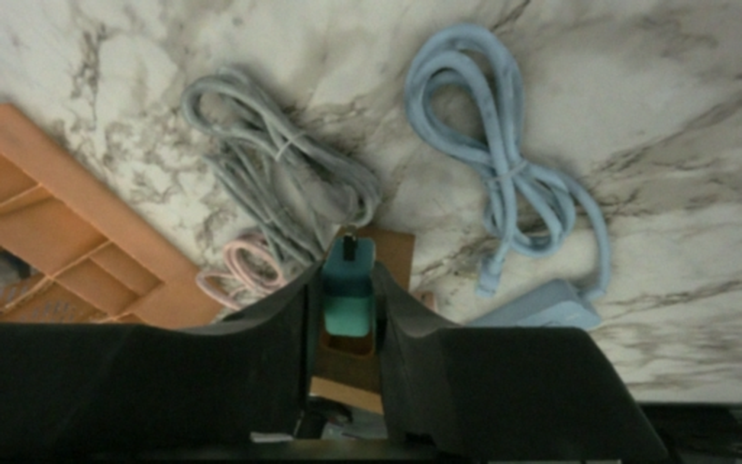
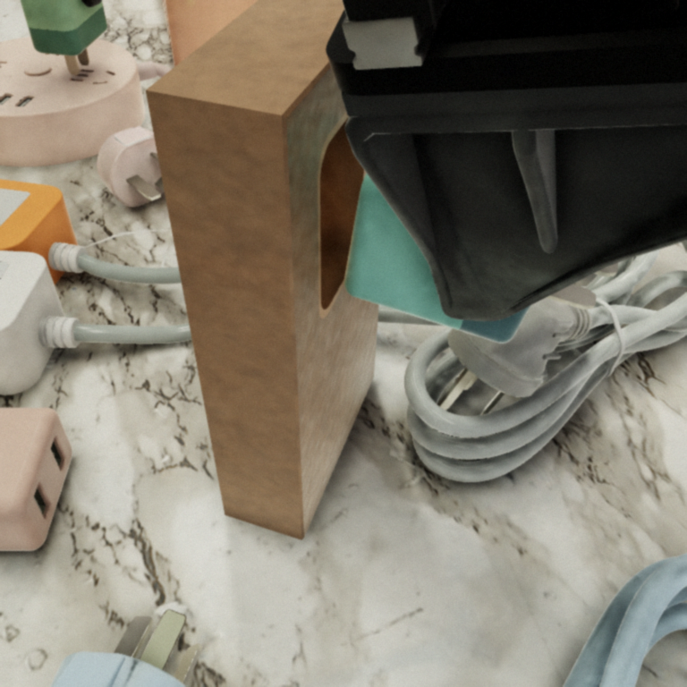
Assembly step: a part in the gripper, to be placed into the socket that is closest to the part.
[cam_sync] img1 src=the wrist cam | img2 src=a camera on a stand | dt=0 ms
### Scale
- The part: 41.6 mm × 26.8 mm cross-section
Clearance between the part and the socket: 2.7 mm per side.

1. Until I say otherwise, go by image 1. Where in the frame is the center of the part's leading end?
(351, 311)
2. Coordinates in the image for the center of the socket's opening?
(354, 317)
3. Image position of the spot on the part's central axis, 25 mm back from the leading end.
(351, 281)
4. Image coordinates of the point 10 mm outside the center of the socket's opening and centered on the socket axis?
(354, 308)
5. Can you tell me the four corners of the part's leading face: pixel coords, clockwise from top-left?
(338, 289), (372, 291), (367, 338), (325, 335)
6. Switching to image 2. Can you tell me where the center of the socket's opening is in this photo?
(343, 209)
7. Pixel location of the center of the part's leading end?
(363, 211)
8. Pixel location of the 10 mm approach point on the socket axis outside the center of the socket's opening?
(382, 217)
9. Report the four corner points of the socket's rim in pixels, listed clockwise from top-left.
(367, 91), (360, 249), (321, 320), (320, 155)
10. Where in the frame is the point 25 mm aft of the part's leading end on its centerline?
(459, 240)
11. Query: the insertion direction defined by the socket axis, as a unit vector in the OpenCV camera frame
[-0.94, -0.24, 0.22]
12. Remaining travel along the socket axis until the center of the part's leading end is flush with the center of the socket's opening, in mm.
4.4 mm
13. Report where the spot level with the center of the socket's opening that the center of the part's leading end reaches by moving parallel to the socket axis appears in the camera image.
(346, 207)
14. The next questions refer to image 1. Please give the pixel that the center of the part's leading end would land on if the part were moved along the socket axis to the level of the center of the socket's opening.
(351, 315)
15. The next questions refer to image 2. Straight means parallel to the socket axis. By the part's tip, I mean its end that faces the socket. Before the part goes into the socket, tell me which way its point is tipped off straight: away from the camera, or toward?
Toward
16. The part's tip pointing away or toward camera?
toward
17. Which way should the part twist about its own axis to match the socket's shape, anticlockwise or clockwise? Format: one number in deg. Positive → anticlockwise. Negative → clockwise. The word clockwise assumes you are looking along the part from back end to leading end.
-9
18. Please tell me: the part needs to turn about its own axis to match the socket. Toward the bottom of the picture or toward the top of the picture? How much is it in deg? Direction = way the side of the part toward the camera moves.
Up, 9°
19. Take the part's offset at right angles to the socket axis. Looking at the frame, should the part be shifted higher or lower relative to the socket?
Lower
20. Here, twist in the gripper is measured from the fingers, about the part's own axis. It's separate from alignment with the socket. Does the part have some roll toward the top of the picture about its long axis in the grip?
Yes
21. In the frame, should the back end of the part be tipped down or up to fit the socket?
up
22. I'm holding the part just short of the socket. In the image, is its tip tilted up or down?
Up
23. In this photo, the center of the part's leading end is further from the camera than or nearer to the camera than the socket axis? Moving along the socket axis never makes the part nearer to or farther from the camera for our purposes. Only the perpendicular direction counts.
Further
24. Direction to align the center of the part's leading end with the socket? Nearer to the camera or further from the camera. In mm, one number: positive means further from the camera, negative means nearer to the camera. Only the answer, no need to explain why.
-2.7
